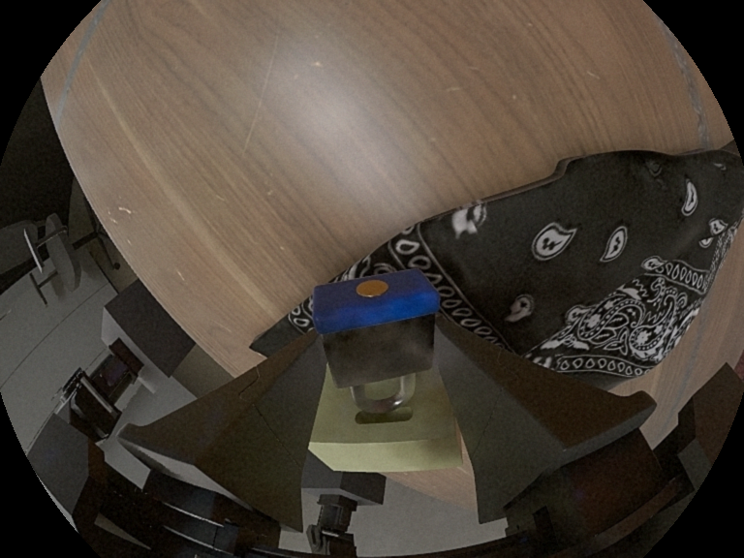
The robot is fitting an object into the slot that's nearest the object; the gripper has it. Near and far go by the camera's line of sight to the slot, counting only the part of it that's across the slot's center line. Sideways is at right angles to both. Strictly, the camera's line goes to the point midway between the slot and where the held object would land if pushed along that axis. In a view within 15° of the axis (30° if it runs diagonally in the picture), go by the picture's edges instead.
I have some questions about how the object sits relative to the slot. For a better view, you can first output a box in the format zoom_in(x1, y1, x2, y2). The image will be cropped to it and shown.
zoom_in(230, 260, 430, 460)
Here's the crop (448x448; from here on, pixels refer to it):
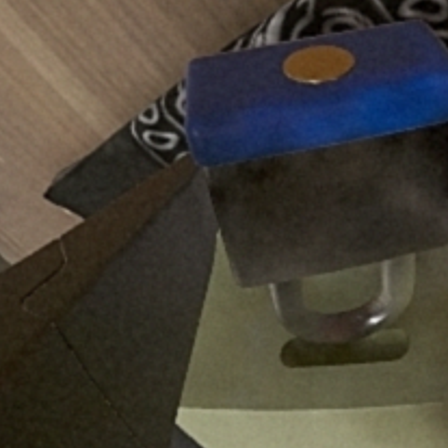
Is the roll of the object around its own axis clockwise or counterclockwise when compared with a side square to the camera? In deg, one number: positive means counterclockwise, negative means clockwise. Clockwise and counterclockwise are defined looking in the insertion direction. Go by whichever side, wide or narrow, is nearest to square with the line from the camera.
7.6
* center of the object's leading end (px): [348, 335]
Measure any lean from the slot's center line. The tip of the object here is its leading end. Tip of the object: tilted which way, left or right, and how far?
12.4° to the left
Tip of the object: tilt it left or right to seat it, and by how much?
Right by 12.4°
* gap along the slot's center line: 5.7 mm
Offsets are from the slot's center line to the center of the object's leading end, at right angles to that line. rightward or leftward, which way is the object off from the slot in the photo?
rightward
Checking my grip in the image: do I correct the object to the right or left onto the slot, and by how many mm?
Left, 2.7 mm
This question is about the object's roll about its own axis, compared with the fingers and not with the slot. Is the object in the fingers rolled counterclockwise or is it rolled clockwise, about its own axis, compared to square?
counterclockwise
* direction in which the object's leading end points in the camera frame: [0.10, 0.88, 0.46]
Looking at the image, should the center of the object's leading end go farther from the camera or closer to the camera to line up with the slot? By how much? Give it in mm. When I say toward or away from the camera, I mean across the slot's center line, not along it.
farther, 1.4 mm
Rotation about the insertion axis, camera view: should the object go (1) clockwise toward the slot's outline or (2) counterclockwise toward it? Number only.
1
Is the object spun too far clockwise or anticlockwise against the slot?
anticlockwise
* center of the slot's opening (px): [343, 349]
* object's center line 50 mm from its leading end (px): [330, 168]
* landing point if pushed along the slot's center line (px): [355, 347]
